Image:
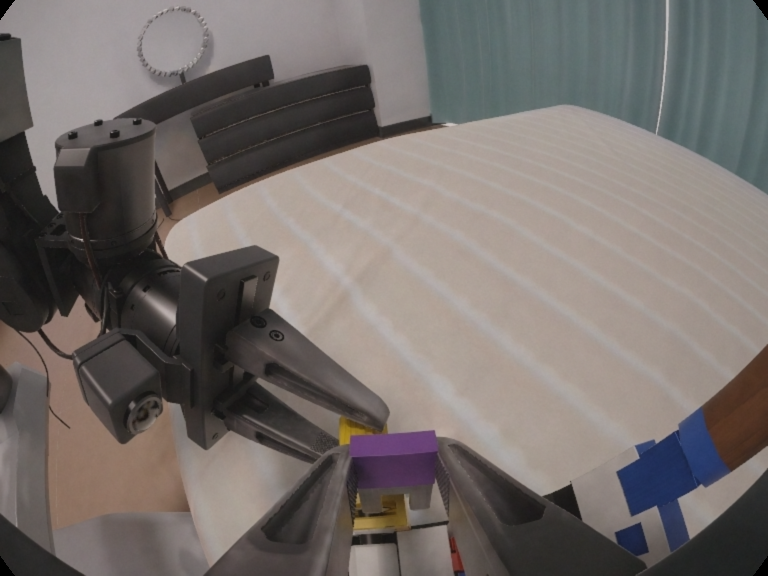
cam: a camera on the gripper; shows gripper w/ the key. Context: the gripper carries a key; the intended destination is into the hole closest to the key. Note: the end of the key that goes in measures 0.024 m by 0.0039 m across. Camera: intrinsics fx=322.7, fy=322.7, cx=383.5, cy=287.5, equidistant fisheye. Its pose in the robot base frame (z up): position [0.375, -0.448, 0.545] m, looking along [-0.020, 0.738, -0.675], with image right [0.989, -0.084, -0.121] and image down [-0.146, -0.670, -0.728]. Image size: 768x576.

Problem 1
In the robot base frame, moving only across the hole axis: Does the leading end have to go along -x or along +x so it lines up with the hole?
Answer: -x

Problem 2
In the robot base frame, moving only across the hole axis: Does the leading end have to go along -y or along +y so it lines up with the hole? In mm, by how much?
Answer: +y, 1.1 mm

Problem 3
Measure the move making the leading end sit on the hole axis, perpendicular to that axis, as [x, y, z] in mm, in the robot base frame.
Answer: [-12.6, 1.1, 0.0]

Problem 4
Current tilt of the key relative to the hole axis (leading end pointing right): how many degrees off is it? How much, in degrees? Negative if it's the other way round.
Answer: -4

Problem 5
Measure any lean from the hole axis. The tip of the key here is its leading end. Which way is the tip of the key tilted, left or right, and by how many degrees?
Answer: Left, 4 degrees

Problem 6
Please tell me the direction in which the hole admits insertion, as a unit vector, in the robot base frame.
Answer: [0.00, 0.00, -1.00]

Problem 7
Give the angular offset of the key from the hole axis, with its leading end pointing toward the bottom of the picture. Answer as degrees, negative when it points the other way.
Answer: 18

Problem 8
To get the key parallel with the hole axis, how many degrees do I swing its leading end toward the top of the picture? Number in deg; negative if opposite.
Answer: 18
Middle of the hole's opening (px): (363, 511)
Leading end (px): (396, 510)
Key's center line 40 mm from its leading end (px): (393, 448)
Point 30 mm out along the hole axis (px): (345, 498)

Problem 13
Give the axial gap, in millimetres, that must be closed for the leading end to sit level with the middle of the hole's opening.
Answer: Hard to tell from nearly end-on: roughly 0 to 9 mm. A side view would settle it.
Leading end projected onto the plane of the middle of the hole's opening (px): (396, 511)
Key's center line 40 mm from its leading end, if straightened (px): (382, 490)
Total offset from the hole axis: 12.6 mm
